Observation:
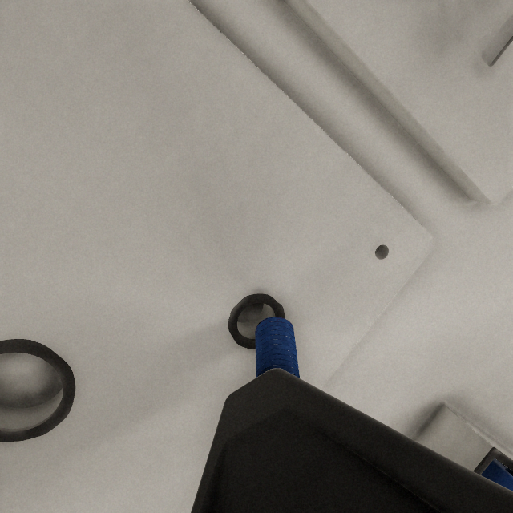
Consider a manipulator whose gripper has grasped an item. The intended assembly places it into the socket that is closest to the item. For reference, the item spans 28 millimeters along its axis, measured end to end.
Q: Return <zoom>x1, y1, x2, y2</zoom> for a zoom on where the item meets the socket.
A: <zoom>210, 290, 320, 400</zoom>
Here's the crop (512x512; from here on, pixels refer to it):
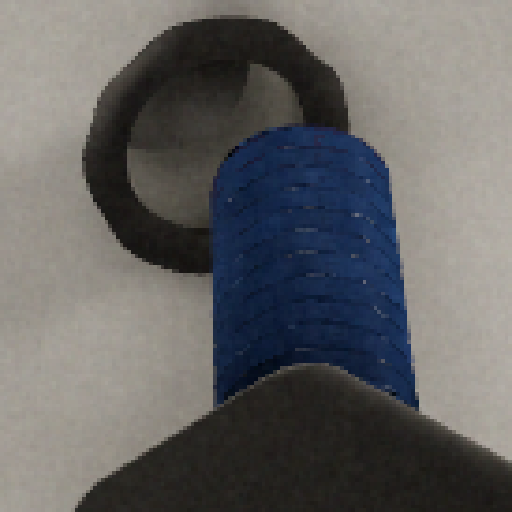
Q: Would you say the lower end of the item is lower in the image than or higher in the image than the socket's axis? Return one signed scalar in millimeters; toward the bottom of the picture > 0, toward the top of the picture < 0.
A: +0.5
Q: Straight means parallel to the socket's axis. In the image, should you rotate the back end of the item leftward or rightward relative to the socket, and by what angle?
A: Rightward, 14°
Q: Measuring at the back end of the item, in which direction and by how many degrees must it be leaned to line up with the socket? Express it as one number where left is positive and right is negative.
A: -14°
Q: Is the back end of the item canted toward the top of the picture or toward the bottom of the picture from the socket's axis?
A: down
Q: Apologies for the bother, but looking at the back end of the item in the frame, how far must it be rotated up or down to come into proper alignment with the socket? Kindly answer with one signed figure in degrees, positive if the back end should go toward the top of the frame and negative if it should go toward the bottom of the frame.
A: +16°
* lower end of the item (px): x=300, y=186
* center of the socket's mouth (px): x=219, y=149
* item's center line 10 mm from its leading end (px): x=311, y=347
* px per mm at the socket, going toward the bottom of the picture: 20.0
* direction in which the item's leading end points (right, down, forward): [-0.01, -0.52, 0.85]
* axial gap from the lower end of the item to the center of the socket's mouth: 3.7 mm
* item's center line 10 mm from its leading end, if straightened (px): x=376, y=287
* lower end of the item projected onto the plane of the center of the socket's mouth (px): x=275, y=153
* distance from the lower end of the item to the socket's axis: 2.7 mm
